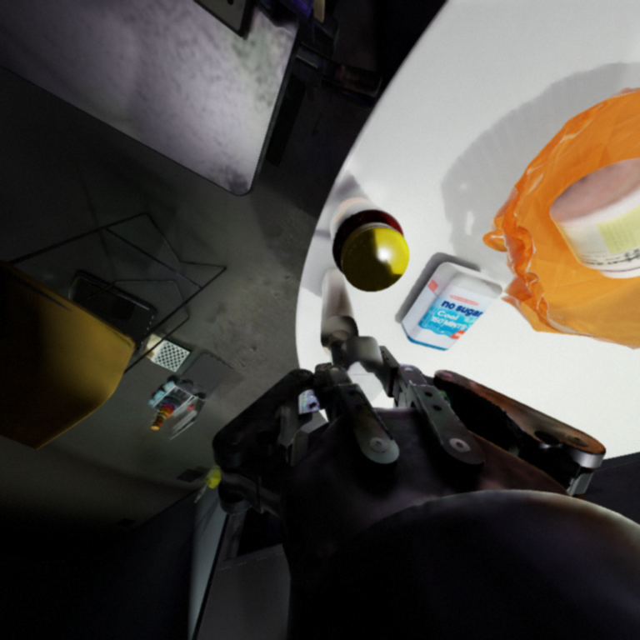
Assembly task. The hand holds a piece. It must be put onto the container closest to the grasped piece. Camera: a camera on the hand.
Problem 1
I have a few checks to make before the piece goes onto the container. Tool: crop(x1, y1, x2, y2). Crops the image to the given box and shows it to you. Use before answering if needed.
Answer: crop(320, 320, 420, 420)
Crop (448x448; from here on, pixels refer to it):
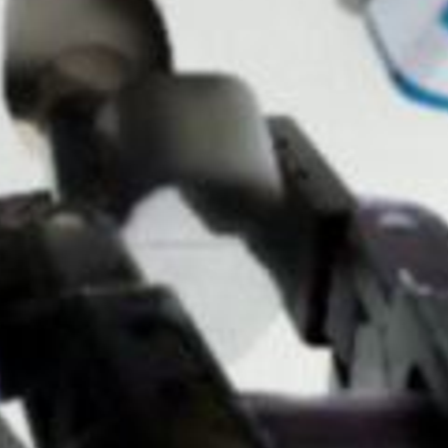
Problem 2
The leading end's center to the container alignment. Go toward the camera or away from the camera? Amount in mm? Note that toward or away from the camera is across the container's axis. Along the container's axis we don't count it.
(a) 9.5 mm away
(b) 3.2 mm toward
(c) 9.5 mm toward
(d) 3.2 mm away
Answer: b
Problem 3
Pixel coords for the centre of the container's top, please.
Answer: x=93, y=128
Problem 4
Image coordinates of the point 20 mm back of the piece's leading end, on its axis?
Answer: x=193, y=272
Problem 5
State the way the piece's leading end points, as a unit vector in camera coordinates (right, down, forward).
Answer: [-0.01, -0.60, 0.80]
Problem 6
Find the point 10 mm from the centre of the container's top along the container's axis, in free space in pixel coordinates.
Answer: x=97, y=169
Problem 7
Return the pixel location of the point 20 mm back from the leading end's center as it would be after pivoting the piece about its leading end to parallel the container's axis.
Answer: x=190, y=270
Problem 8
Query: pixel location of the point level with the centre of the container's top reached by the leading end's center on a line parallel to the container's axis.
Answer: x=164, y=132
